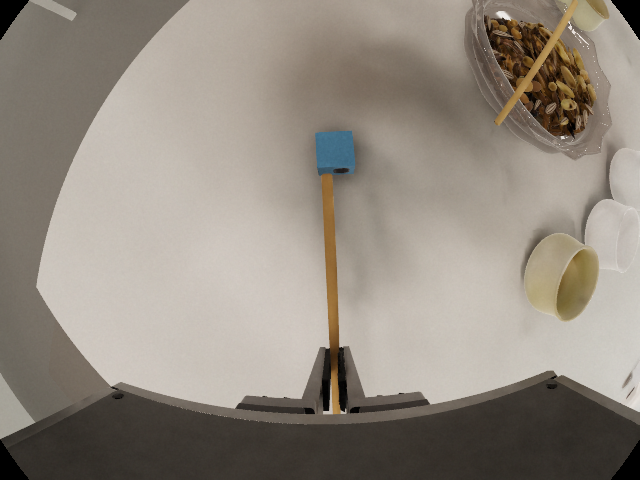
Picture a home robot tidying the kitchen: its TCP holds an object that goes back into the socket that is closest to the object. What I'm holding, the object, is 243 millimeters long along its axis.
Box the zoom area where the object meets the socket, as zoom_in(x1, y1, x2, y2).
zoom_in(280, 160, 380, 260)
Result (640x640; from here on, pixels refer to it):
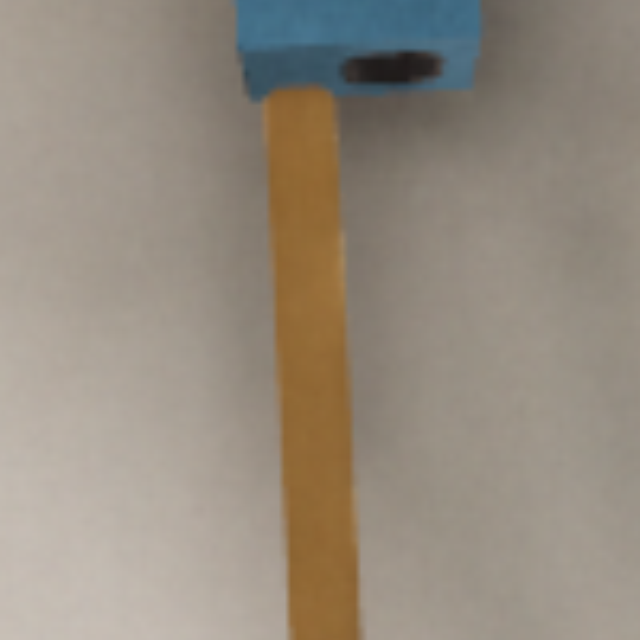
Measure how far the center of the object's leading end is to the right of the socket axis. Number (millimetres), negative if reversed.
-9.5
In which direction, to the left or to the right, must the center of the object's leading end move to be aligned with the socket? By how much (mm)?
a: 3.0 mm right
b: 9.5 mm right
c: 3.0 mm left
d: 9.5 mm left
b
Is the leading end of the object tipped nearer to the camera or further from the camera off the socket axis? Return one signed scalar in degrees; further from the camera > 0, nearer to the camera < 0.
-3.3
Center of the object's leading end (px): (299, 93)
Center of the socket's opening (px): (393, 68)
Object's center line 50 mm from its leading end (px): (324, 604)
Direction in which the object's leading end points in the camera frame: [-0.05, -1.00, 0.00]
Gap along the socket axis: 3.2 mm
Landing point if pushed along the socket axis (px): (297, 63)
